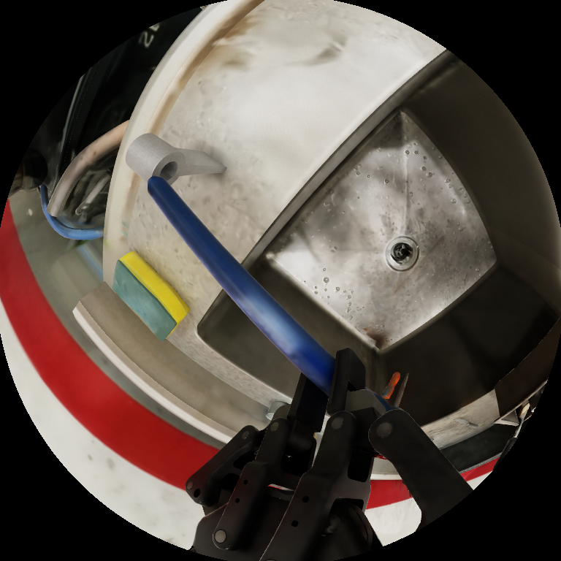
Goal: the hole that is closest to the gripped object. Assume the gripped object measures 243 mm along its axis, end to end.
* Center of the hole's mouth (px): (168, 171)
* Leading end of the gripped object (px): (151, 180)
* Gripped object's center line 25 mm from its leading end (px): (179, 215)
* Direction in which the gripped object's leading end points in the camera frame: [-0.65, -0.74, -0.19]
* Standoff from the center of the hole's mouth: 2.4 mm
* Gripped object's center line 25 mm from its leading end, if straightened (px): (184, 207)
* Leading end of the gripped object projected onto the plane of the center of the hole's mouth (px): (149, 177)
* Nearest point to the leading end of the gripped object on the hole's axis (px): (171, 173)
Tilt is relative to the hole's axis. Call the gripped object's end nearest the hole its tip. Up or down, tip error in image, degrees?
Up 9°
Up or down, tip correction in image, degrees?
Down 9°
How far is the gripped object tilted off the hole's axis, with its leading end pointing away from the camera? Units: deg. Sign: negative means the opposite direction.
-3
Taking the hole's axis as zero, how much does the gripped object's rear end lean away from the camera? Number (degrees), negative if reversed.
+3
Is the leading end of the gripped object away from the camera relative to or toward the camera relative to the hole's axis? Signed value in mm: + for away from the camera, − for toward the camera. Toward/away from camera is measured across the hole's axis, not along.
-9.8
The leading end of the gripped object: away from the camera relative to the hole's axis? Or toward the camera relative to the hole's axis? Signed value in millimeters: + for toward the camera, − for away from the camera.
+9.8
